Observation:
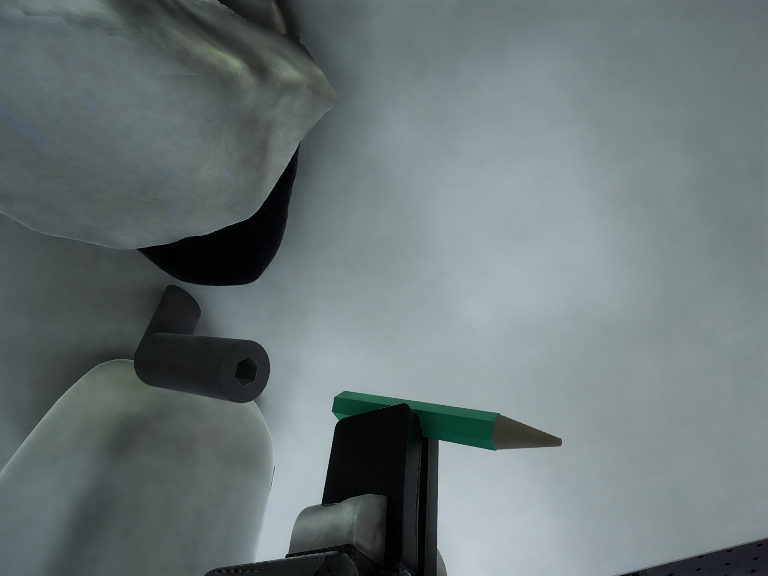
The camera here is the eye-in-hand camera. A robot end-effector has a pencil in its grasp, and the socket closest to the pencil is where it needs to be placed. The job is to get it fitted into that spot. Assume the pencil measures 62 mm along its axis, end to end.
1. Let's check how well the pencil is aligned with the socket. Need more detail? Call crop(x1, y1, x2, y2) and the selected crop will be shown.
crop(210, 250, 440, 480)
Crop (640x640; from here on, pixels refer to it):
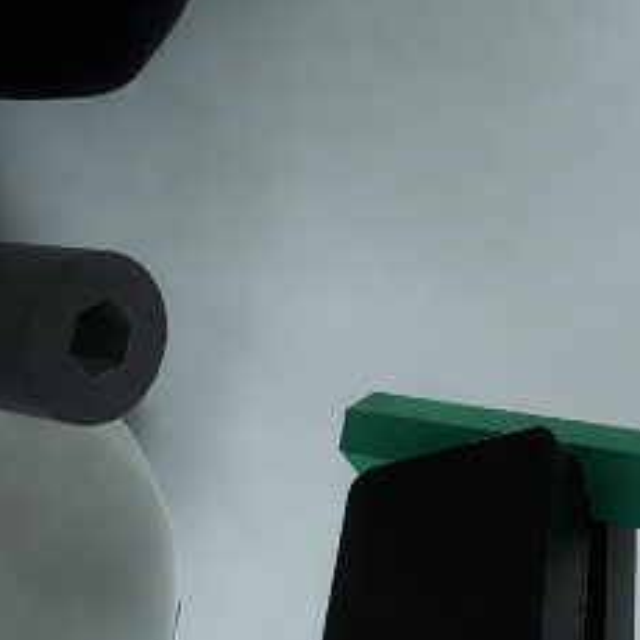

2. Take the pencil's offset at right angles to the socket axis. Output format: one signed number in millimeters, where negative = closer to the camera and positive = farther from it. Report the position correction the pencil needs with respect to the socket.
-7

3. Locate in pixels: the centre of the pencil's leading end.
[363, 432]

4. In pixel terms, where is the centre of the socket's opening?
[101, 338]

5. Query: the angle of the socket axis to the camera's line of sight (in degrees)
39.5 degrees

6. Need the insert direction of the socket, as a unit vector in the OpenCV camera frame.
[-0.80, 0.00, 0.60]

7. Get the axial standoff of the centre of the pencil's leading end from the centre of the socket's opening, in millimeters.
35 mm

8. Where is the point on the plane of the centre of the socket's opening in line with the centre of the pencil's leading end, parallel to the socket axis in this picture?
[136, 393]

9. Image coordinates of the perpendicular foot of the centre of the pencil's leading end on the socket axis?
[329, 370]
